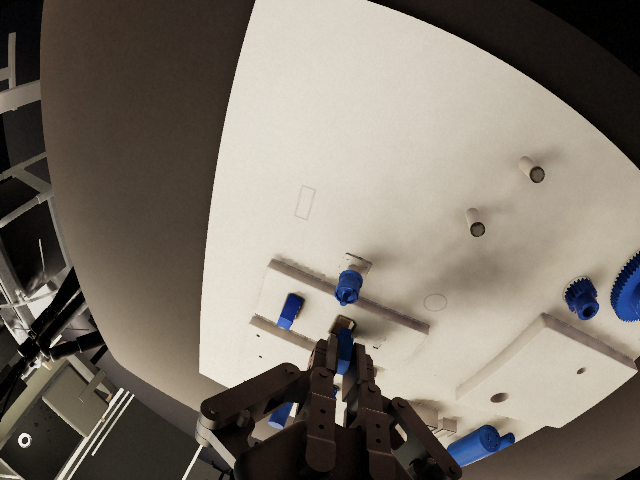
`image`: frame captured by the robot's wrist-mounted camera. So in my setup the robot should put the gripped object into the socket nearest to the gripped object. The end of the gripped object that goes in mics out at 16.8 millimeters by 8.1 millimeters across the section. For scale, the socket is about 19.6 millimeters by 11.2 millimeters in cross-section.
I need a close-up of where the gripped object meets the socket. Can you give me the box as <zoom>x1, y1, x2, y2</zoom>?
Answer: <zoom>300, 310, 400, 410</zoom>
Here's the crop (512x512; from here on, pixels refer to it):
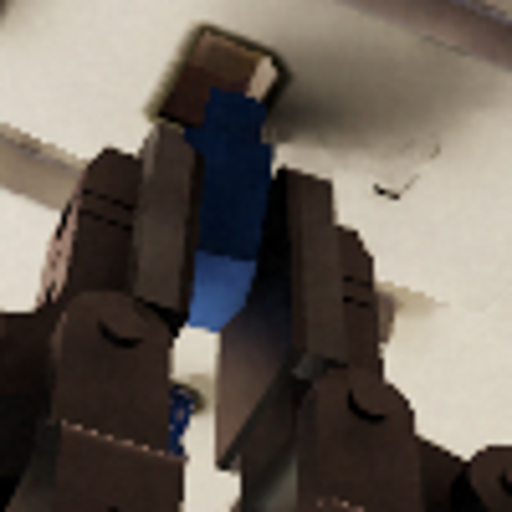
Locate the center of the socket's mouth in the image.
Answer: [218, 91]
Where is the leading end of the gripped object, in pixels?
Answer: [231, 126]
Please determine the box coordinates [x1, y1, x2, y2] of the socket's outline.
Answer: [158, 32, 277, 139]
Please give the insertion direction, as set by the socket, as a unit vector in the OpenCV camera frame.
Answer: [0.26, -0.51, 0.82]
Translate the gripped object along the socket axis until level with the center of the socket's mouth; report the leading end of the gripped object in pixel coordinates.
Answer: [236, 110]
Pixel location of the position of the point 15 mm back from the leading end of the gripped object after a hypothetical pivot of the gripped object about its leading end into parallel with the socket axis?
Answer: [207, 212]
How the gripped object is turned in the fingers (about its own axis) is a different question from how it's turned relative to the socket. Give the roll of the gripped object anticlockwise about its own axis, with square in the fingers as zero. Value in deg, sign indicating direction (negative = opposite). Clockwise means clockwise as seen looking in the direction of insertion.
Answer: +14
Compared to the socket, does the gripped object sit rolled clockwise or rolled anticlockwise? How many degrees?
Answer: 13° anticlockwise
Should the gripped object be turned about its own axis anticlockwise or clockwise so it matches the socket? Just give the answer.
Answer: clockwise
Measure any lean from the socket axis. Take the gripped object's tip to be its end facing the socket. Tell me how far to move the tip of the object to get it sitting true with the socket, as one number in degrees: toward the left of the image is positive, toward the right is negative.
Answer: -4°
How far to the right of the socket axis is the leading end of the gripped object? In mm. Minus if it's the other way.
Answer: +2.9
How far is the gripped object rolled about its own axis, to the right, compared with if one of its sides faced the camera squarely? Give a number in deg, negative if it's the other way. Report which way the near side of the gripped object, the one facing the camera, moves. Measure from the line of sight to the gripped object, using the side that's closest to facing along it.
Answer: +1
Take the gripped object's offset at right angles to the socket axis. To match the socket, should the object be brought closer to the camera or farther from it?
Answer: Closer
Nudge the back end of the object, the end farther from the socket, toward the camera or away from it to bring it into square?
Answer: Toward the camera
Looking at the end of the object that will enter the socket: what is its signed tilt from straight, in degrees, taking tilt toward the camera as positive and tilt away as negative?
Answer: 6°
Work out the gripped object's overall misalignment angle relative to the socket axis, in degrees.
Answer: 7
